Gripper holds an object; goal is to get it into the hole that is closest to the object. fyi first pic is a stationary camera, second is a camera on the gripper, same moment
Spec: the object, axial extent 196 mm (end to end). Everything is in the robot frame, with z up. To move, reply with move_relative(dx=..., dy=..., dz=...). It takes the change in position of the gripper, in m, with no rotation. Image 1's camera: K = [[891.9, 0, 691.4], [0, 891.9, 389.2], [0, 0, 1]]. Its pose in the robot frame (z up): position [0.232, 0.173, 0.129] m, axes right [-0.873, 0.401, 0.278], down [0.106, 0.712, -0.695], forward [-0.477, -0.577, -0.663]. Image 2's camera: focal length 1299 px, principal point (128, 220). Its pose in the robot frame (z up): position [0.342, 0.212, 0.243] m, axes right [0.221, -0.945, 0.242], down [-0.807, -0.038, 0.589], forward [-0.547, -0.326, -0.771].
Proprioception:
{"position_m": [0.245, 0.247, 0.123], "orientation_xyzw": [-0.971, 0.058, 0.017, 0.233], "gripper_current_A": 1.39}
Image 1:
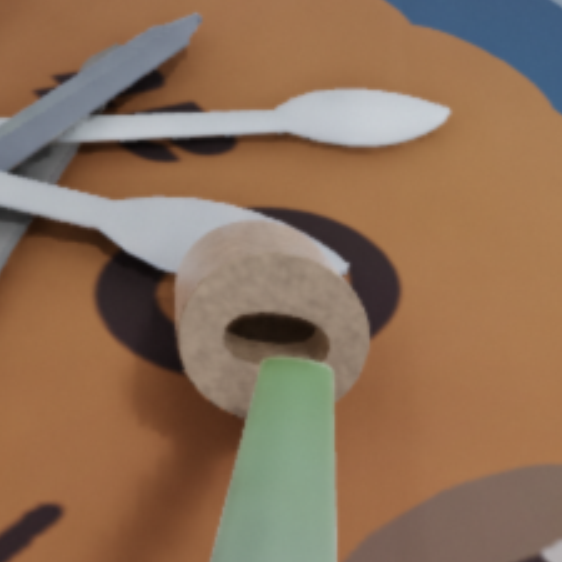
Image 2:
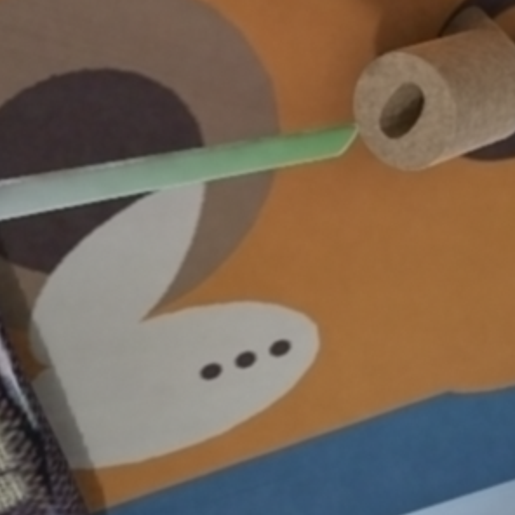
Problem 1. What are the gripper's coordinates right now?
[0.245, 0.247, 0.123]
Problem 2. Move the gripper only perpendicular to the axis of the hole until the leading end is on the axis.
move_relative(dx=0.000, dy=0.001, dz=-0.002)
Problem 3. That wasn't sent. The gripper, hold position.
move_relative(dx=0.000, dy=0.000, dz=0.000)
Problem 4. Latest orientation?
[-0.971, 0.058, 0.017, 0.233]
